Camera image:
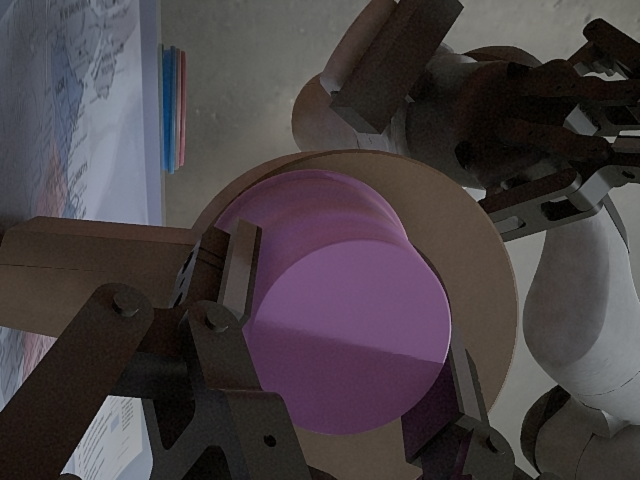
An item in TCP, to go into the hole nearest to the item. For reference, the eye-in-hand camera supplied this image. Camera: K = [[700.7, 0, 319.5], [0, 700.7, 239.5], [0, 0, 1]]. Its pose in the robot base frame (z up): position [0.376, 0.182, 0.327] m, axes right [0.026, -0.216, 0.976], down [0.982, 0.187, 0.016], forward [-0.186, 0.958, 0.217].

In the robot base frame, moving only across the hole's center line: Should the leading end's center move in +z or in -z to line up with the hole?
+z

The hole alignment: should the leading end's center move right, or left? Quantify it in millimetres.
Right, 18 mm

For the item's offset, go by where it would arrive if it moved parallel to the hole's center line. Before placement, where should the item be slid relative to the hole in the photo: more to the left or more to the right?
It should be slid more to the right.

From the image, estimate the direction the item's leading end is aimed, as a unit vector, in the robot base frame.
[-0.43, 0.90, -0.02]

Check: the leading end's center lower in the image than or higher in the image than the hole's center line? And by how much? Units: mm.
Higher, 20 mm

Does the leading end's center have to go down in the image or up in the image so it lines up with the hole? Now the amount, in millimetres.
Down, 20 mm

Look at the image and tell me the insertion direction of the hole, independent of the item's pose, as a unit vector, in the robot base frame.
[-0.30, 0.95, 0.00]

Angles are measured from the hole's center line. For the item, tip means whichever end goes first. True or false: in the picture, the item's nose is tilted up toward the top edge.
True

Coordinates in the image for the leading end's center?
(307,274)

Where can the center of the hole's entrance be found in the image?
(356,329)

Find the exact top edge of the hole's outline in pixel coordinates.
(356,227)

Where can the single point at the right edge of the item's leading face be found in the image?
(408,270)

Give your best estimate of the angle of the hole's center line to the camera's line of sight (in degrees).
21°

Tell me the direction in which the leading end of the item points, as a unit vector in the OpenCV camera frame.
[-0.22, -0.25, 0.94]

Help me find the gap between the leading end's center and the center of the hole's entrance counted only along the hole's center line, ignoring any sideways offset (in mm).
8 mm

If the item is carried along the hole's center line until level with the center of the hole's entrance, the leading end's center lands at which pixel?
(302,271)

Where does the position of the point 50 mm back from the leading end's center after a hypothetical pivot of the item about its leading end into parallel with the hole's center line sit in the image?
(347,307)

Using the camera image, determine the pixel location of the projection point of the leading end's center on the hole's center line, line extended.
(362,334)
